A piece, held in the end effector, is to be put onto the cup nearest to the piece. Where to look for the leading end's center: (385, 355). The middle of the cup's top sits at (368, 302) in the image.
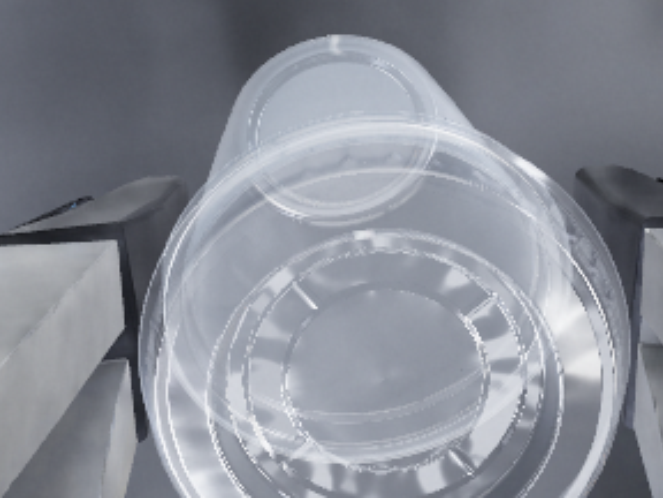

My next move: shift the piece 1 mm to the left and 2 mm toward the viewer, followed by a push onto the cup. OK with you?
No. That move goes the wrong way. Tilt the piece's back end 5 degrees to the right and 12 degrees away from the viewer, pivoting on its leading end. Move the piece 1 mm to the left and 2 mm away from the viewer. Then guide it straight on.
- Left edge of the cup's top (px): (157, 345)
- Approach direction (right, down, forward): [-0.14, -0.39, 0.91]
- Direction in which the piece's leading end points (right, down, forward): [-0.03, -0.21, 0.98]
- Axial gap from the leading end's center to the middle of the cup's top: 12 mm
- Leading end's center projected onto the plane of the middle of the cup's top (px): (371, 282)
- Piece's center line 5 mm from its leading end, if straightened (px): (392, 390)
